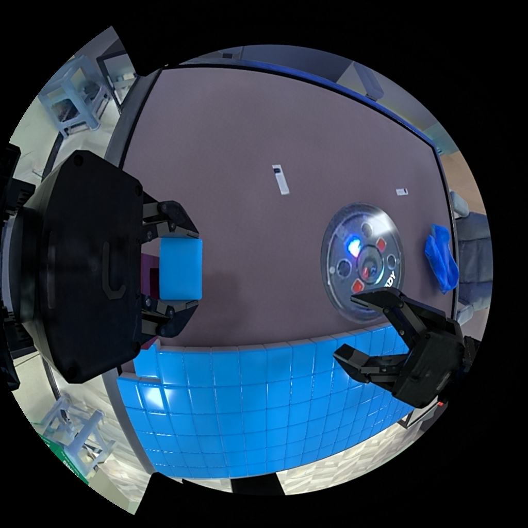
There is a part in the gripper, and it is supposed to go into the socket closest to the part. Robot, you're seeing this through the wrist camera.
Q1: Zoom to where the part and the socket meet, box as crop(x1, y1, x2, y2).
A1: crop(70, 210, 250, 390)
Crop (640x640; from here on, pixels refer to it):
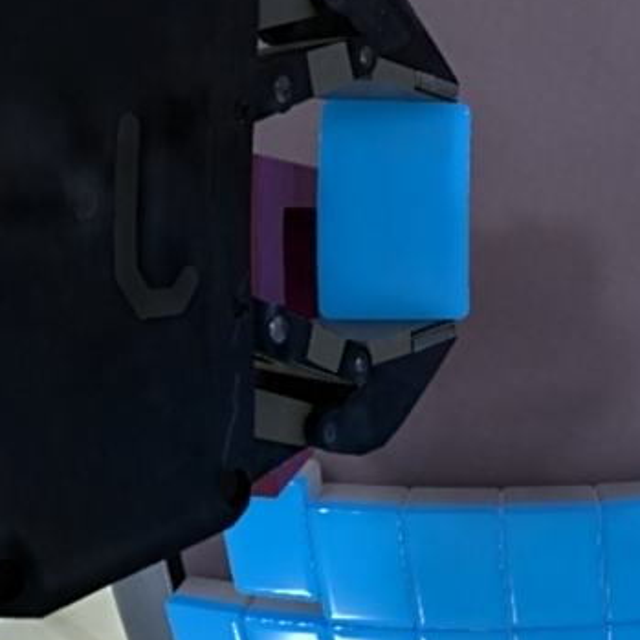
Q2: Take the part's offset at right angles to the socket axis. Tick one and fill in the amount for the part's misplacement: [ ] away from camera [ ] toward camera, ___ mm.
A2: Toward camera, 3 mm
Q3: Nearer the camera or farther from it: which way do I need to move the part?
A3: Farther from it.
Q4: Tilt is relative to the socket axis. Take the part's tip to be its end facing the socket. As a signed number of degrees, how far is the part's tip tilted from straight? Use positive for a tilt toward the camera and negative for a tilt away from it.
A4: +7°
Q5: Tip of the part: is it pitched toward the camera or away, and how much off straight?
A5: Toward, 7°
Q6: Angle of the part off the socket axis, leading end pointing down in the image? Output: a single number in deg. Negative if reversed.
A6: 0
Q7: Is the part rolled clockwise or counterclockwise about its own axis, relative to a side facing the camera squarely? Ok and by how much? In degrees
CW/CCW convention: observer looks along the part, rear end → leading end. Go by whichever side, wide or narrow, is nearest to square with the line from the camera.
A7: 0°
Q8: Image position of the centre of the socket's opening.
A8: (303, 312)
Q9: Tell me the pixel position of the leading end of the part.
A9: (325, 209)
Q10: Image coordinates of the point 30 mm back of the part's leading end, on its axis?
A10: (441, 210)
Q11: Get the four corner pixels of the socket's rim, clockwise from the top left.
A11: (282, 206), (317, 207), (325, 398), (294, 428)
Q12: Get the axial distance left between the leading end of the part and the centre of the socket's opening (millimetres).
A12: 7 mm
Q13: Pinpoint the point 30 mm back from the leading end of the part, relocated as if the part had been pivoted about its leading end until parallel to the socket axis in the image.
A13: (440, 209)
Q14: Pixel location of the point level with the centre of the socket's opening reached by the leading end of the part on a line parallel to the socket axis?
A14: (300, 208)
